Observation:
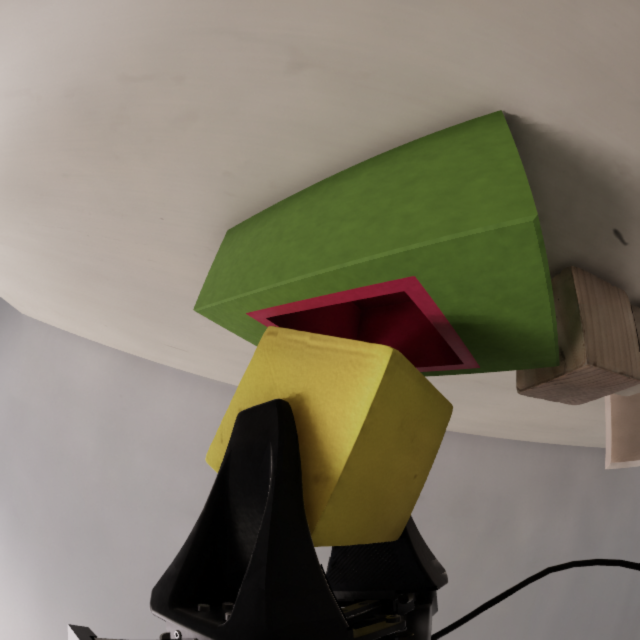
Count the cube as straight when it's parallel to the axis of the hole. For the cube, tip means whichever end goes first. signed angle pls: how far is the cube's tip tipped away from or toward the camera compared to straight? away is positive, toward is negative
-5.9°
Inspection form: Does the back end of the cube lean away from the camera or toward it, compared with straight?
The back end leans 5.9° away from the camera.
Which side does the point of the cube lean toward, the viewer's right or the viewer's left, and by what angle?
The viewer's right, 12.5°
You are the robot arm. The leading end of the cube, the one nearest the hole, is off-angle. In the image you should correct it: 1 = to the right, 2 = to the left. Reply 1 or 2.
2
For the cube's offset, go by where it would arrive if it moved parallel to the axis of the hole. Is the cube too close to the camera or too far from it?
Too far
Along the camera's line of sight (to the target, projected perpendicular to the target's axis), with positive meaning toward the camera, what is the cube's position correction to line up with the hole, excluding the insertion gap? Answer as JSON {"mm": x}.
{"mm": 2.7}
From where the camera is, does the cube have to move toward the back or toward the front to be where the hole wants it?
front
